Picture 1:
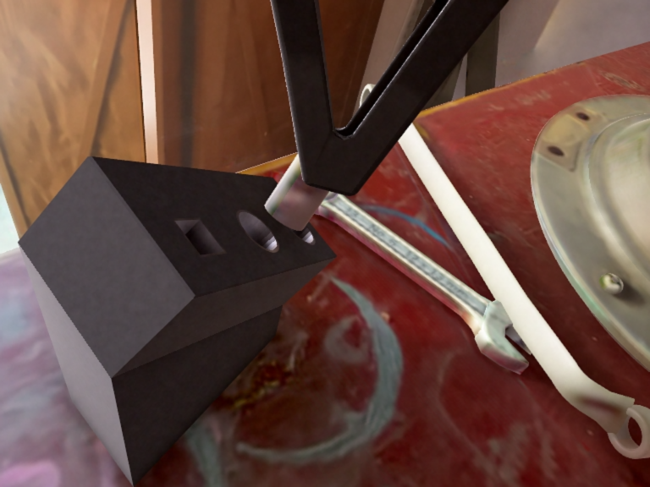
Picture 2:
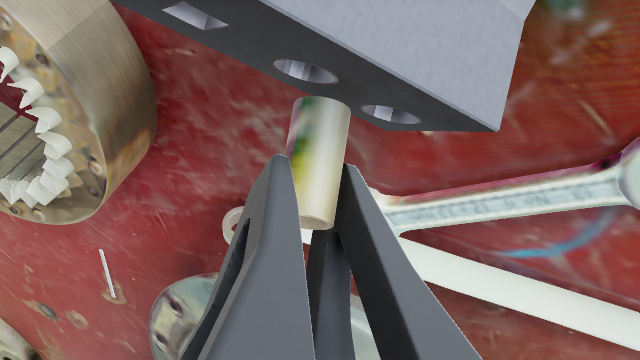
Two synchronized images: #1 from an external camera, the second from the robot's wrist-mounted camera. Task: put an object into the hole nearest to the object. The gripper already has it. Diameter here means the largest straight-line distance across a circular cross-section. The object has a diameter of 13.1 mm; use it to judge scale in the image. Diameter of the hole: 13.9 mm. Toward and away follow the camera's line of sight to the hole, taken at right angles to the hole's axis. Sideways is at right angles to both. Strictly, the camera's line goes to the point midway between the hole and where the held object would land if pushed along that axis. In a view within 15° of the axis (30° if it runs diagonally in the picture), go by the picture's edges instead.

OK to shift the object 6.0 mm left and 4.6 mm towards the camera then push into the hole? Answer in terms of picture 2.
No. Tilt the object's rear end 5° left and 10° away from the camera, pivoting on its leading end. Then make that move, and push it straight in.
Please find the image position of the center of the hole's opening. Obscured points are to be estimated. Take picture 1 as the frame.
(258, 230)
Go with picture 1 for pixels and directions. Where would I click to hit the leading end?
(283, 216)
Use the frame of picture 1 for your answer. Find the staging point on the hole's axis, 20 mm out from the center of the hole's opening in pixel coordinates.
(308, 182)
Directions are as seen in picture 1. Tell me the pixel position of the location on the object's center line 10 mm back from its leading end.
(302, 189)
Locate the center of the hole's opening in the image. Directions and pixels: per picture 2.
(304, 71)
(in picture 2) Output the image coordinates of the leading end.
(322, 108)
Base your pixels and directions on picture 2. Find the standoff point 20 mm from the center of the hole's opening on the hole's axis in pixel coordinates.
(281, 157)
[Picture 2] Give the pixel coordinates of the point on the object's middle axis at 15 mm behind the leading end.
(312, 169)
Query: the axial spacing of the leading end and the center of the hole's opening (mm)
5.8
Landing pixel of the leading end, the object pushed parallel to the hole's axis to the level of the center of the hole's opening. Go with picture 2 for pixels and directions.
(328, 84)
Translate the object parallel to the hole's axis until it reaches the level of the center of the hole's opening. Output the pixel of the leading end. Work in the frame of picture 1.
(270, 229)
